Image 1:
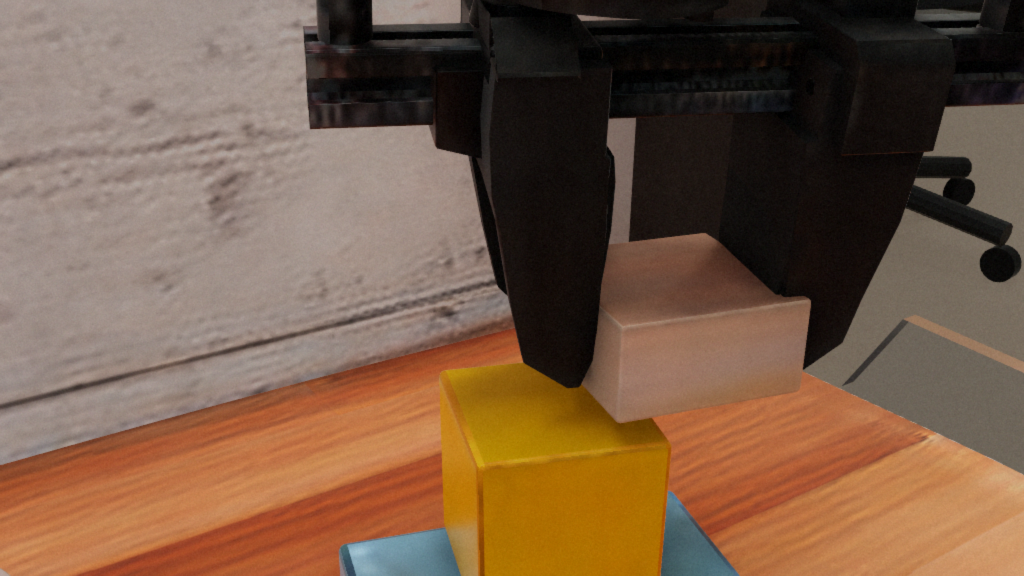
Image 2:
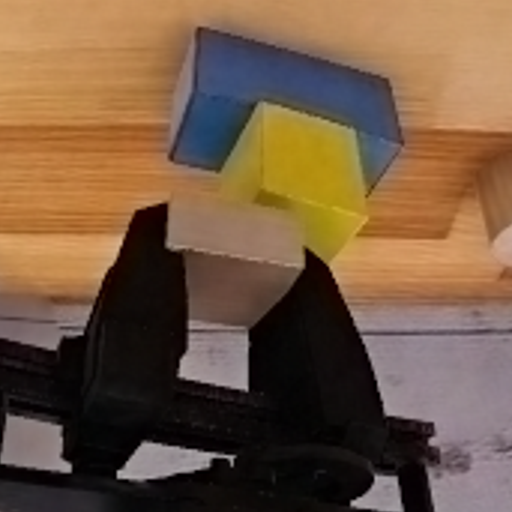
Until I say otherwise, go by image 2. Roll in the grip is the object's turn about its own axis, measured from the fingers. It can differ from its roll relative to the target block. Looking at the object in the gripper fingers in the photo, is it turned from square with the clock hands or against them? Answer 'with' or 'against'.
against

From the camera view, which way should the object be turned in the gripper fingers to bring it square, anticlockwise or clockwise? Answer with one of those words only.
clockwise

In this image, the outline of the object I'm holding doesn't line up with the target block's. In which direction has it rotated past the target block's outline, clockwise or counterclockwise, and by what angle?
Counterclockwise, 7°.

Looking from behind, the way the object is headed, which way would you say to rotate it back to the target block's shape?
Clockwise.

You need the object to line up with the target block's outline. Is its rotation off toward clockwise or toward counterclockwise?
It's off toward counterclockwise.

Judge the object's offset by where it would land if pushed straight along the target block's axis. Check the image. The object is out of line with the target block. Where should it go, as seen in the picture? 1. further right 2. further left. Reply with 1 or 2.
1

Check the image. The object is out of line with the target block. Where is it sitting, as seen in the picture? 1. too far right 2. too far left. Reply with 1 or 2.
2

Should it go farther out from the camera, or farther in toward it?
Farther out from the camera, 6.7 mm.

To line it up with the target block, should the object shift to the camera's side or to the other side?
the other side
